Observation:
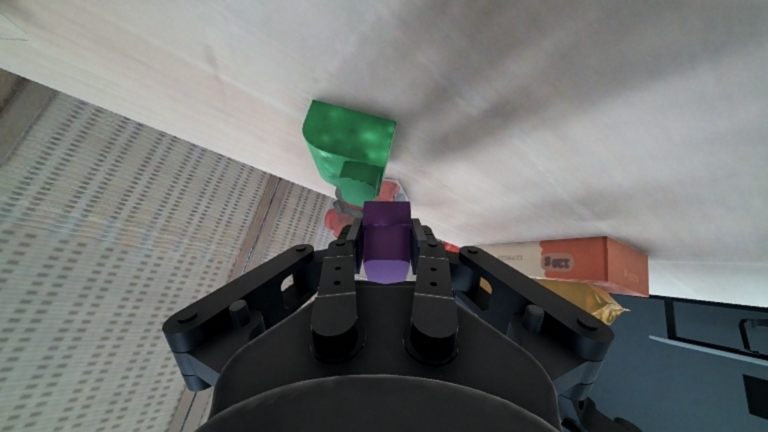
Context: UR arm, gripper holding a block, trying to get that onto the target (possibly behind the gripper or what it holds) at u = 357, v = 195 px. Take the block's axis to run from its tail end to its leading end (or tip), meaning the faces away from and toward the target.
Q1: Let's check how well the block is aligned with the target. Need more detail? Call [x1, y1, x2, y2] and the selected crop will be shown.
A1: [270, 100, 490, 320]
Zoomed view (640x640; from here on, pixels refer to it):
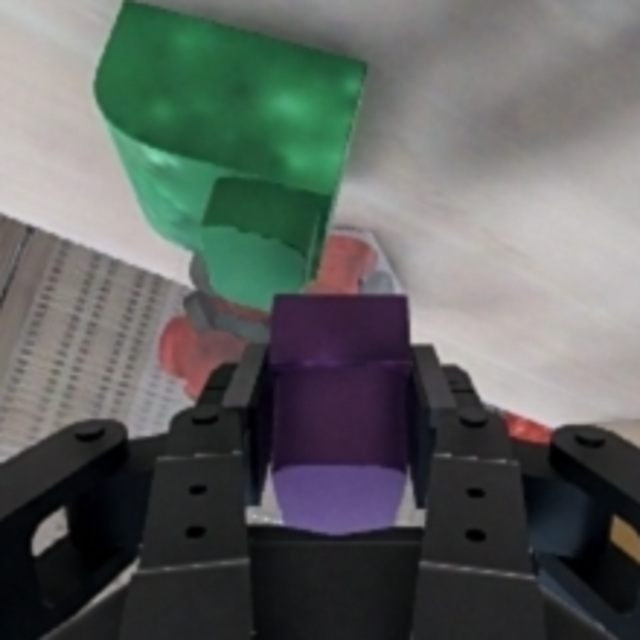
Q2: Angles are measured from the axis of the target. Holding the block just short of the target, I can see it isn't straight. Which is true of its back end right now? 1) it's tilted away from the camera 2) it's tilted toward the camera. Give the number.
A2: 2
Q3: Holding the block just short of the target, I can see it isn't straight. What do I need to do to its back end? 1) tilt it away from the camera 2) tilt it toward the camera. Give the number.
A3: 1
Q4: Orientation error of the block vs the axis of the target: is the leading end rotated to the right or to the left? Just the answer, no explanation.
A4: left
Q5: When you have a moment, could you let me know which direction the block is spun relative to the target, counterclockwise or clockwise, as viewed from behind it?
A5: Counterclockwise
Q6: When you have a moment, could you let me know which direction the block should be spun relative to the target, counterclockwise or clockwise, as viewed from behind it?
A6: Clockwise
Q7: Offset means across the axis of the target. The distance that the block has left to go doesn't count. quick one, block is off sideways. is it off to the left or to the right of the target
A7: to the right
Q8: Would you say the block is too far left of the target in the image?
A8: No
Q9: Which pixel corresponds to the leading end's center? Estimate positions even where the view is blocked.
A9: (339, 361)
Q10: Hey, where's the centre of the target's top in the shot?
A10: (254, 277)
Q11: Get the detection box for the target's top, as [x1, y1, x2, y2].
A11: [197, 227, 306, 315]
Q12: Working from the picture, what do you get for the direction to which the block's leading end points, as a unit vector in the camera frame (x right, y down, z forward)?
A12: [0.01, -0.86, 0.51]
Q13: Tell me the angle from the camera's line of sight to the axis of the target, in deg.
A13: 71°
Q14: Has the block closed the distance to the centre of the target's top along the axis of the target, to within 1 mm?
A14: no
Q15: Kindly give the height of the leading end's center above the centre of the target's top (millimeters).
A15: 18 mm
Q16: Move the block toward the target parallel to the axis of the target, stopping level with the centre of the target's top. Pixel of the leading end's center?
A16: (354, 300)
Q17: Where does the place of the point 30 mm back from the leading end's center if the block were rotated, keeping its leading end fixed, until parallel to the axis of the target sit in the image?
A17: (312, 474)
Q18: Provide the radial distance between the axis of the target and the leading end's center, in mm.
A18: 28 mm
